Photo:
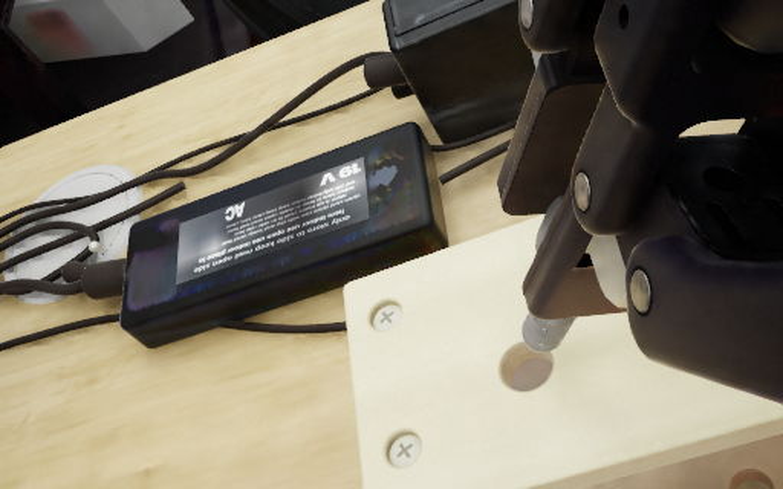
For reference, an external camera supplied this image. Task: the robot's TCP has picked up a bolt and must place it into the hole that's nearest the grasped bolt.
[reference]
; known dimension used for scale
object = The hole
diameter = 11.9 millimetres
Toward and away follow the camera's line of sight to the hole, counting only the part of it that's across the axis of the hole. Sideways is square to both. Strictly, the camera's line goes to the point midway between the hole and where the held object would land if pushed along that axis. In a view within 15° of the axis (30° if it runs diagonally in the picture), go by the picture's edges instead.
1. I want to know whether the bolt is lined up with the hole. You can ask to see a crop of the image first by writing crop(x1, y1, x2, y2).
crop(470, 250, 640, 420)
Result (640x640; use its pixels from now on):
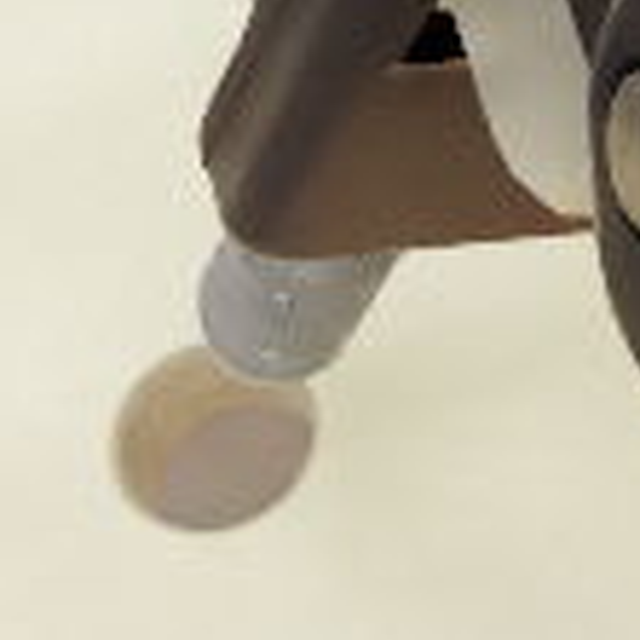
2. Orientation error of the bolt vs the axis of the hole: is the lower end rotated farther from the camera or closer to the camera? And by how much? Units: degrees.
farther, 18 degrees
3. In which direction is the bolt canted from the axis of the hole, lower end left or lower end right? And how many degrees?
left, 22 degrees
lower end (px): (256, 340)
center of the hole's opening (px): (211, 435)
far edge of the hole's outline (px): (167, 361)
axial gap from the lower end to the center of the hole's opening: 9.0 mm
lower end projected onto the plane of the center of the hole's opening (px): (296, 409)
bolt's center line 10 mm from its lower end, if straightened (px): (208, 258)
